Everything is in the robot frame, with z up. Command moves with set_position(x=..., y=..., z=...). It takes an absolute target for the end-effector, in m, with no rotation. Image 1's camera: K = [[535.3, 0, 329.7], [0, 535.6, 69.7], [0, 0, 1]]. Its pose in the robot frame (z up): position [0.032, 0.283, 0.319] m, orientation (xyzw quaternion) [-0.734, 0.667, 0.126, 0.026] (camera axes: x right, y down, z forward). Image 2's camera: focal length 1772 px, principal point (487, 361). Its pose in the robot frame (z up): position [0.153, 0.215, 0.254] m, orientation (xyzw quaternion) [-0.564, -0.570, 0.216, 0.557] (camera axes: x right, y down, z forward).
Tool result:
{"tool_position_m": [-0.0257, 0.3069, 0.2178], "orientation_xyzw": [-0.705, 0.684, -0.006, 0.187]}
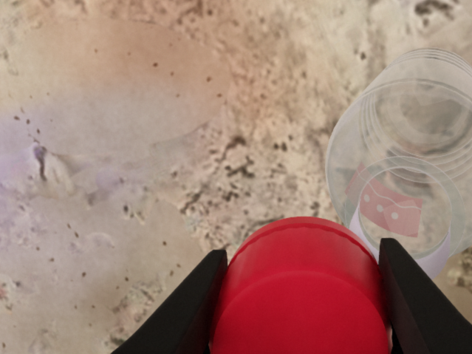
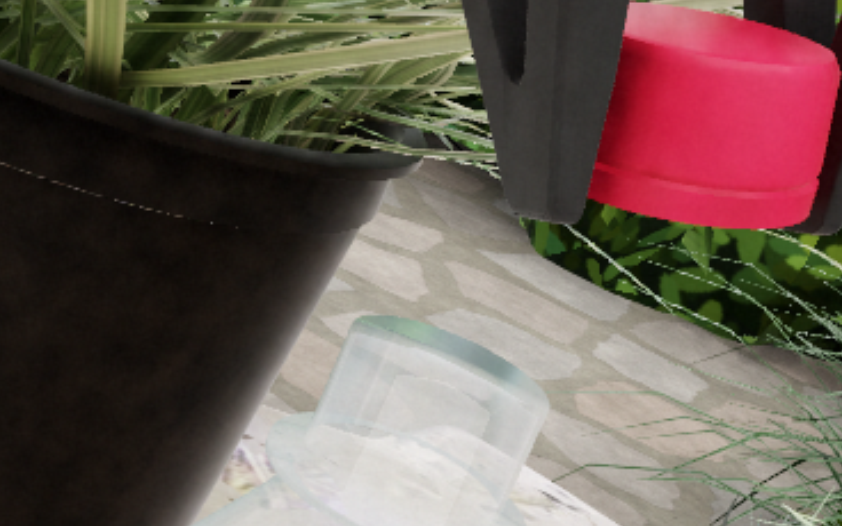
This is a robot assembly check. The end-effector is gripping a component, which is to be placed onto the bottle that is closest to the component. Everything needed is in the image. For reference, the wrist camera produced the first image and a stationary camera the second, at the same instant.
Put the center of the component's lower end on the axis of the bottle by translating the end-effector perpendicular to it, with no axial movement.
set_position(x=-0.0256, y=0.2907, z=0.2178)
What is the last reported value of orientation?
[-0.705, 0.684, -0.006, 0.187]
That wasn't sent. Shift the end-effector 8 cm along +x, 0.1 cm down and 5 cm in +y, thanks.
set_position(x=0.0543, y=0.3569, z=0.2168)
